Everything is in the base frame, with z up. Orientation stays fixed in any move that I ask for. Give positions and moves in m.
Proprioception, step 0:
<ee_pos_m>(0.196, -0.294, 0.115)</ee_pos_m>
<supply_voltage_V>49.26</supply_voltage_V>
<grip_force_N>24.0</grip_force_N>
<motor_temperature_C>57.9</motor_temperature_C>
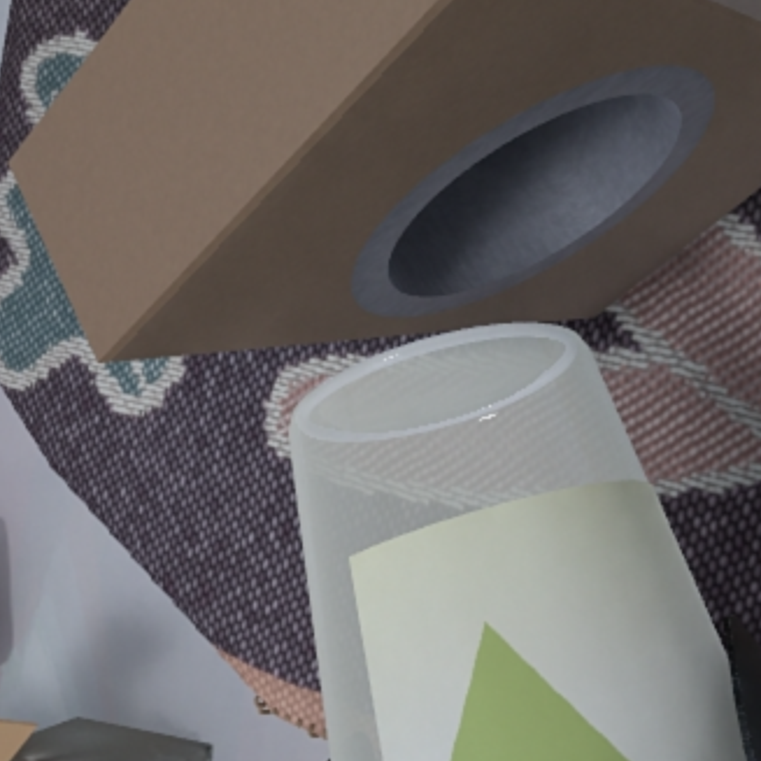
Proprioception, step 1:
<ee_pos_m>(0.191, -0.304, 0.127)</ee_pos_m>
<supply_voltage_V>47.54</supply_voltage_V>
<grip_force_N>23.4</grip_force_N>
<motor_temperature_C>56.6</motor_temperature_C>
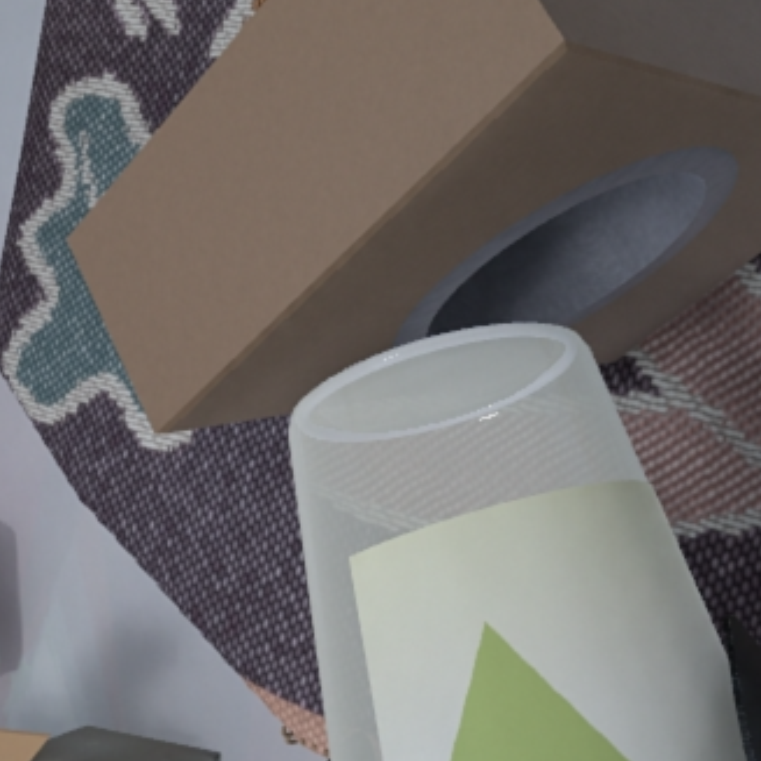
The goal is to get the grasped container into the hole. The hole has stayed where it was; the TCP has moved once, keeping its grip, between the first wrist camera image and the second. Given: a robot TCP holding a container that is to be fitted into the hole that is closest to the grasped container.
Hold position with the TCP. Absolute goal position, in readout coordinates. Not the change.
(0.191, -0.304, 0.127)
